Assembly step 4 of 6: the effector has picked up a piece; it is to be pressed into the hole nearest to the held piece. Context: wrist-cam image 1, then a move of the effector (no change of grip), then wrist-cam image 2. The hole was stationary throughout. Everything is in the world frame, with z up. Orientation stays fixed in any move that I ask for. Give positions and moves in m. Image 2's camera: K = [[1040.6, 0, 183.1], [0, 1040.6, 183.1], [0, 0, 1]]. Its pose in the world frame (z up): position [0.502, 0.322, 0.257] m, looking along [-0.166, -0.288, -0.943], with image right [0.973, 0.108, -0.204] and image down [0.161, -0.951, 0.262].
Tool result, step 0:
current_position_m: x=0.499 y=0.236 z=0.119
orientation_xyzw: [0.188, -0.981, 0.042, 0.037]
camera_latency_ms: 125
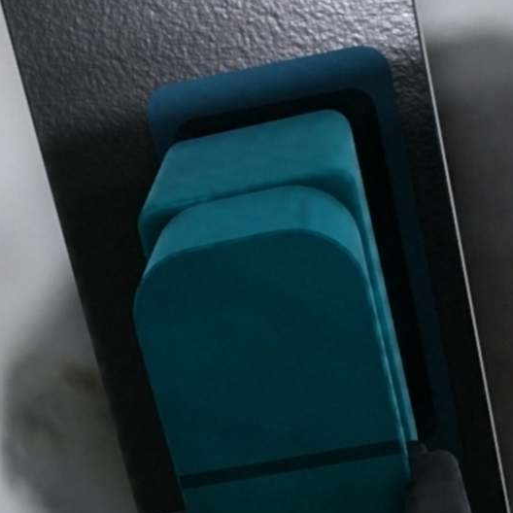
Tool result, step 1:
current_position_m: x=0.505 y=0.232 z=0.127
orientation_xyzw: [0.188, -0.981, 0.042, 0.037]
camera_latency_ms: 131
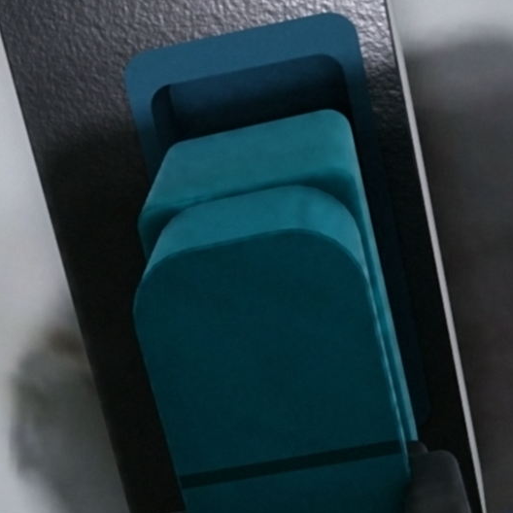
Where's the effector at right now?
x=0.505 y=0.232 z=0.127
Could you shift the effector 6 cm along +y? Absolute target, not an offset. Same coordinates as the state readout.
x=0.505 y=0.292 z=0.127
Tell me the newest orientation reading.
[0.188, -0.981, 0.042, 0.037]
